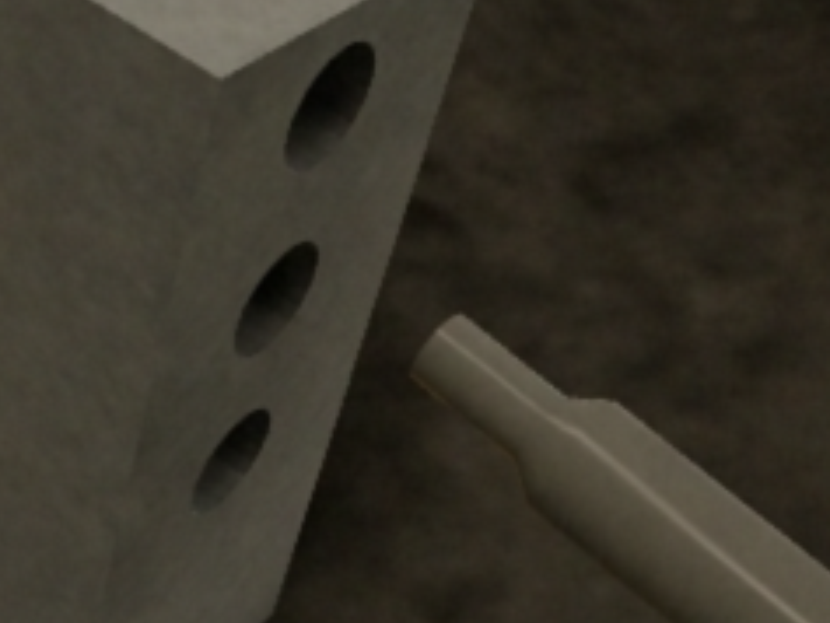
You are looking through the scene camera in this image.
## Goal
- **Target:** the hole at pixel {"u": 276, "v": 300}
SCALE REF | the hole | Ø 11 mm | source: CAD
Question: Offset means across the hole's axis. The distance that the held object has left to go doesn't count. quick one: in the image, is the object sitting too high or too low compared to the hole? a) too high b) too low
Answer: a
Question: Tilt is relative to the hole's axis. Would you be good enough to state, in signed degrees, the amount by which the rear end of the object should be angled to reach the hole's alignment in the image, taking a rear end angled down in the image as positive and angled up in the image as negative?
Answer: -6°
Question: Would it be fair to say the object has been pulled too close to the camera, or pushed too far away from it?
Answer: pulled
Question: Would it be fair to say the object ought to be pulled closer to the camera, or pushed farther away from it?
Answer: pushed
